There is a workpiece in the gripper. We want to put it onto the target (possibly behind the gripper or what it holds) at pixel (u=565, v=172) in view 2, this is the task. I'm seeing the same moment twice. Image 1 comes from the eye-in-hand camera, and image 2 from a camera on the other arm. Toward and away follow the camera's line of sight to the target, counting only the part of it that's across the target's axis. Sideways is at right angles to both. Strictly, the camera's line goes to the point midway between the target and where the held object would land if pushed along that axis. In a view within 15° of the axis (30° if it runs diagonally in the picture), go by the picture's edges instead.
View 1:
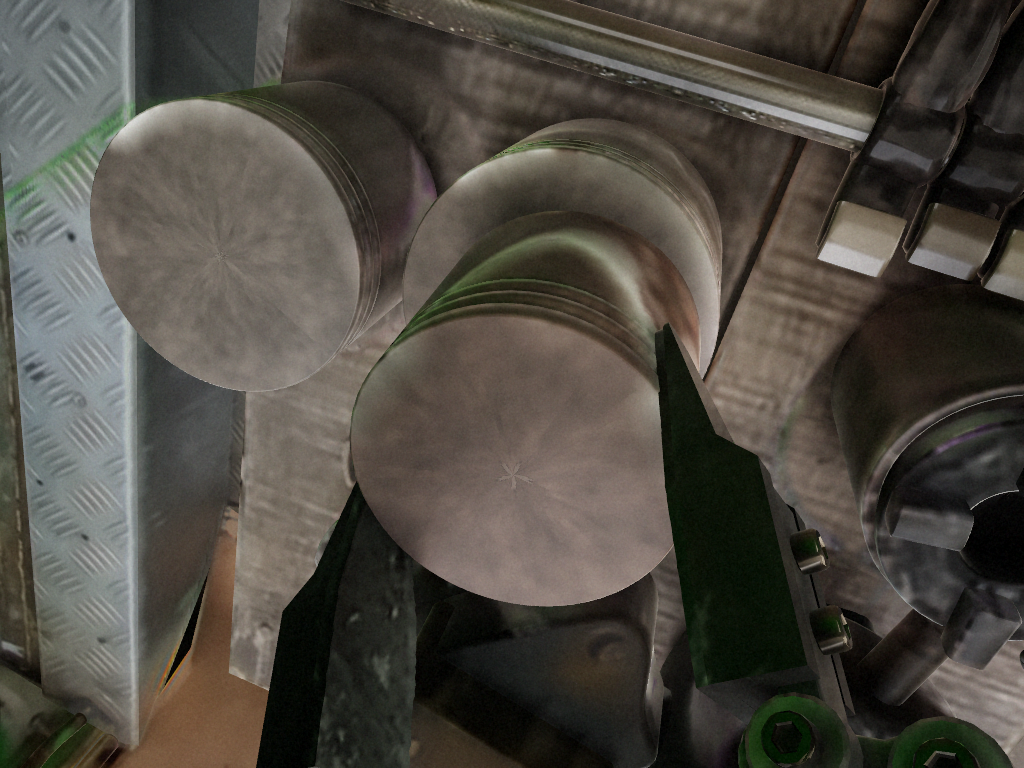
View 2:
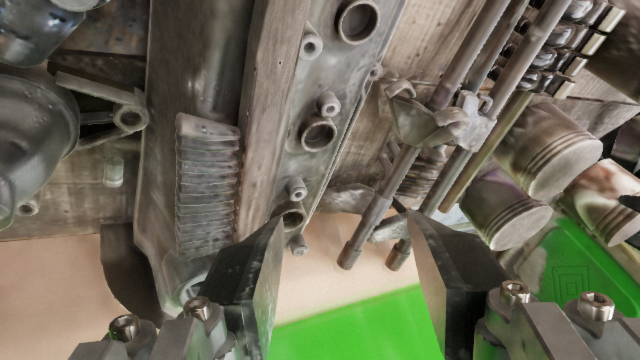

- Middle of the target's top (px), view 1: (553,313)
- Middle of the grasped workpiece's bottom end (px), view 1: (566,338)
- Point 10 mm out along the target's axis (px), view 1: (544,327)
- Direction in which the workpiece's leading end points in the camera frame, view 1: [0.22, -0.47, 0.85]
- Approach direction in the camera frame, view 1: [0.24, -0.40, 0.89]
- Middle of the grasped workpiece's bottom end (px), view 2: (584,182)
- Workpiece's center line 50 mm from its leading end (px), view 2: (635,222)
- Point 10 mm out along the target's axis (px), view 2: (573,179)
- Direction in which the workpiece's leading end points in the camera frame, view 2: [-0.42, -0.66, 0.62]
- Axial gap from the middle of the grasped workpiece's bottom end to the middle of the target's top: 20.4 mm
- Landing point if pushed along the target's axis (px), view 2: (567,167)
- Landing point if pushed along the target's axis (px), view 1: (582,308)
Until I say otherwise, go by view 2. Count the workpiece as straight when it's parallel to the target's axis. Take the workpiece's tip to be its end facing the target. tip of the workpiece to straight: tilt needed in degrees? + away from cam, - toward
+3°
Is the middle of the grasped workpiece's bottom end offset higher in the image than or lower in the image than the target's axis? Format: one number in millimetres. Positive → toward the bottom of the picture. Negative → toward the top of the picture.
-4.2
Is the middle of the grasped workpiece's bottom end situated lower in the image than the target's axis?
No
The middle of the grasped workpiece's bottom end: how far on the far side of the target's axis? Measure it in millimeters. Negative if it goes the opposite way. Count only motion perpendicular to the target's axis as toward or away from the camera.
-5.8
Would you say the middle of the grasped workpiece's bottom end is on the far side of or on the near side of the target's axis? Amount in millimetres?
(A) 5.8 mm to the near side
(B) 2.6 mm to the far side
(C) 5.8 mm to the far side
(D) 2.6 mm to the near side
A
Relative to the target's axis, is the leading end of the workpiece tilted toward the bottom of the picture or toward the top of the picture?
Down
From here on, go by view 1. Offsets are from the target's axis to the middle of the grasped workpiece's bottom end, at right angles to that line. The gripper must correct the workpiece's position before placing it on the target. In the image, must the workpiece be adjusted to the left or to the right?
To the left
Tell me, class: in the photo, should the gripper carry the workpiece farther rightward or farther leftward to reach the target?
It should carry it farther leftward.
